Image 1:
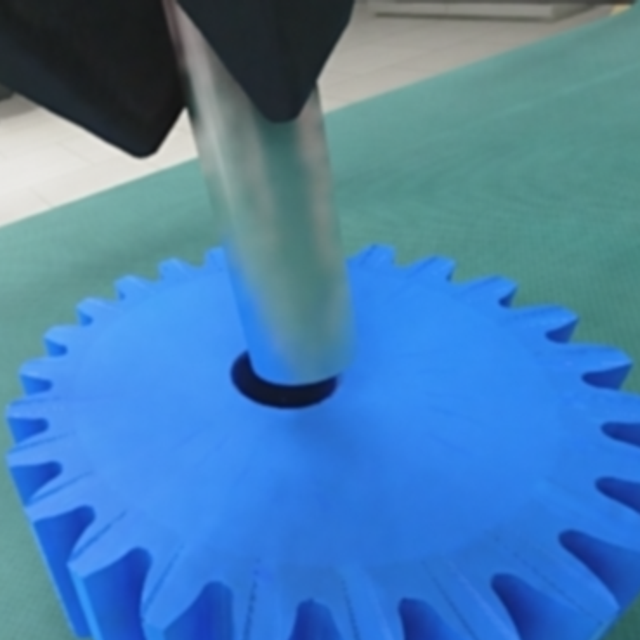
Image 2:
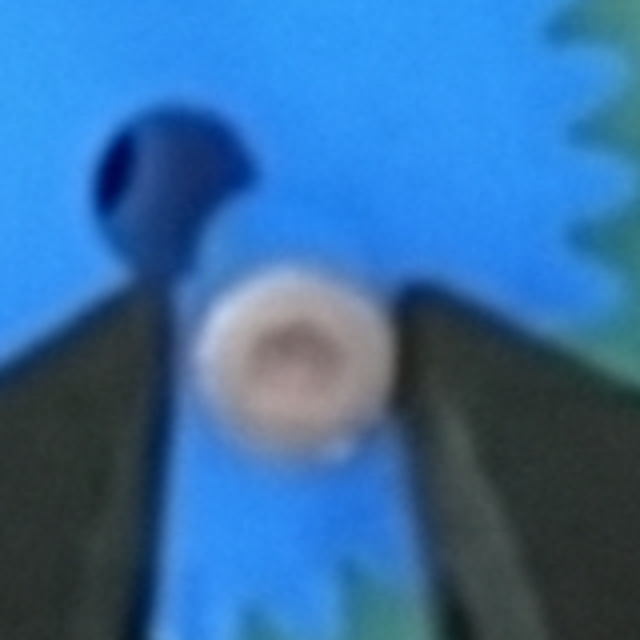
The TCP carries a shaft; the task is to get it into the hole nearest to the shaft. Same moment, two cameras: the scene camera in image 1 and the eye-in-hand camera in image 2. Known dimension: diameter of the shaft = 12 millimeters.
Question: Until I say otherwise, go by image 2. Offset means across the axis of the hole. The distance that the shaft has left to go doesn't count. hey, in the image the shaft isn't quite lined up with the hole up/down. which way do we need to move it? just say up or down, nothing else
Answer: up

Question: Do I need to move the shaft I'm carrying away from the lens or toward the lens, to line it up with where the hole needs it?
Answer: I need to move it toward the lens.

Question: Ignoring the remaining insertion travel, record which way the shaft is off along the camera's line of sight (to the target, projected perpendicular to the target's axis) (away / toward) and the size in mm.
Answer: Away, 7 mm

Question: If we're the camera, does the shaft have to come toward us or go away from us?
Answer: toward us

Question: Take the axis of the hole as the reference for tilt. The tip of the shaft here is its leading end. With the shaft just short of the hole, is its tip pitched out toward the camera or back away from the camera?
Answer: Back away from the camera

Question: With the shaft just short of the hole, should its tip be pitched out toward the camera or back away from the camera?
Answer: Out toward the camera

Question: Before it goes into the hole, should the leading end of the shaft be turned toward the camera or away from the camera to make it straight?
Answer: toward

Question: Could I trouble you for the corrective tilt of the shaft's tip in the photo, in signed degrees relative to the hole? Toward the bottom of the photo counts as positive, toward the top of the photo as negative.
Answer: +6°

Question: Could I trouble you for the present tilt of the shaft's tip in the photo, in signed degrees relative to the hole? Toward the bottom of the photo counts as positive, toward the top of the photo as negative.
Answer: -6°

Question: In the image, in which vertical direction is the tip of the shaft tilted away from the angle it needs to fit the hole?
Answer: Up
